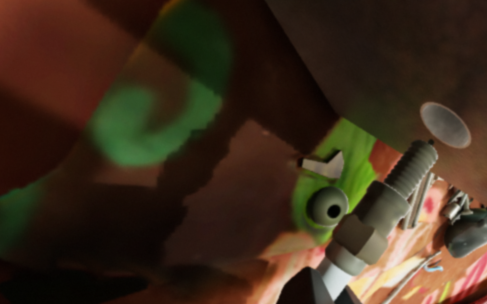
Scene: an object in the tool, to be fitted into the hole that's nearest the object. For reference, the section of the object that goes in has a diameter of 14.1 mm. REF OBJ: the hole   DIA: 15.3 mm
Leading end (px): [432, 140]
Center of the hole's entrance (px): [444, 126]
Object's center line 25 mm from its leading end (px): [382, 207]
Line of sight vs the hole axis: 64°
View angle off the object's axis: 65°
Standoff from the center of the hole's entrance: 2.8 mm
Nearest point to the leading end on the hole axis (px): [437, 134]
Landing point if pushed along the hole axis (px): [438, 133]
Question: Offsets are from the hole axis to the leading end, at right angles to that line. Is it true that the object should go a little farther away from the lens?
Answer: No
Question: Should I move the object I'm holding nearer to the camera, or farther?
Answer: I should move it nearer.
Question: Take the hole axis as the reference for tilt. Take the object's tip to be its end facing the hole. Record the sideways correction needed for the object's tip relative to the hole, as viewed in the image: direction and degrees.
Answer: Right, 3°
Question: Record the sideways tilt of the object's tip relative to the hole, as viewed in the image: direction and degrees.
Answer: Left, 3°
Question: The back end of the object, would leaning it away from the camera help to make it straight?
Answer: Yes
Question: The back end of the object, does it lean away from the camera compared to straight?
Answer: No
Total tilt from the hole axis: 4°
